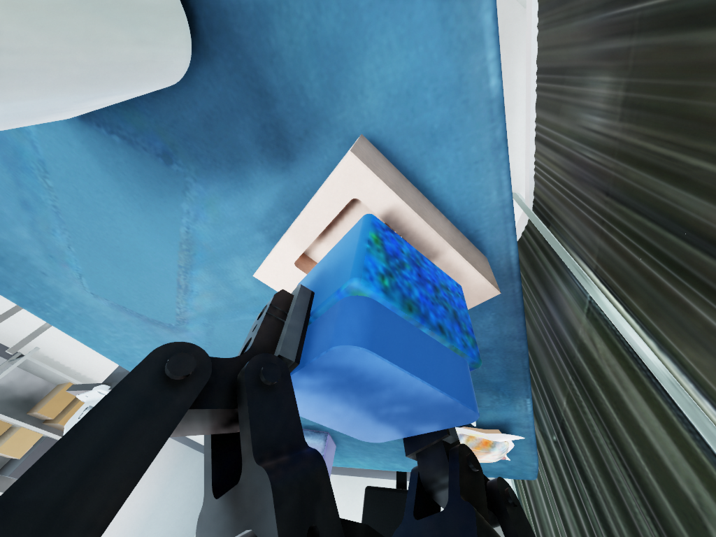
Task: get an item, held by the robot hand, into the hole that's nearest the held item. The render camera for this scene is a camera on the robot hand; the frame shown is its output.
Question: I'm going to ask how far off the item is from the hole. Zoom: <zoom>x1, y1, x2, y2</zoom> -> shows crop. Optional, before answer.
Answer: <zoom>200, 90, 610, 500</zoom>
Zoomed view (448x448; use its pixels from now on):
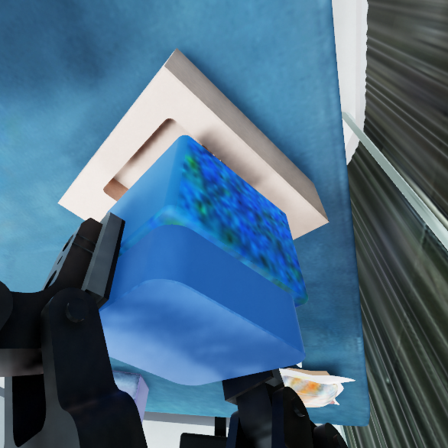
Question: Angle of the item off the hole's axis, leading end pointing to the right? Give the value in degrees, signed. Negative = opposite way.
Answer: -2
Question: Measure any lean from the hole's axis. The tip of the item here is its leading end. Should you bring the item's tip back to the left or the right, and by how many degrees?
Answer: The right, 2°
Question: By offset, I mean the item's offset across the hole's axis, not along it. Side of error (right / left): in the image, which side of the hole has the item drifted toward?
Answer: Right
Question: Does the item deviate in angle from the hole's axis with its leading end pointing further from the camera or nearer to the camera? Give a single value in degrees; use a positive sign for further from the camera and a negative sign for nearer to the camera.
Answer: -1
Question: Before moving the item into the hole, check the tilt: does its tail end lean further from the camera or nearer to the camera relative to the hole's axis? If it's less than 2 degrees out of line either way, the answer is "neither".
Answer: neither
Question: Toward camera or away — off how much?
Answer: 6.2 mm toward the camera.
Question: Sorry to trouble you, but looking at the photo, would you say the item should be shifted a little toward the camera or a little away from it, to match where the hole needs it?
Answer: away
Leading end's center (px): [191, 215]
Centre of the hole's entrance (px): [176, 192]
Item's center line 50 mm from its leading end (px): [181, 314]
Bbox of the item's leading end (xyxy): [104, 130, 289, 269]
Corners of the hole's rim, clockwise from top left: [169, 115], [260, 195], [181, 246], [101, 190]
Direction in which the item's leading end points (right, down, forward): [0.12, -0.65, 0.75]
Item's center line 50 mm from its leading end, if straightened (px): [176, 312]
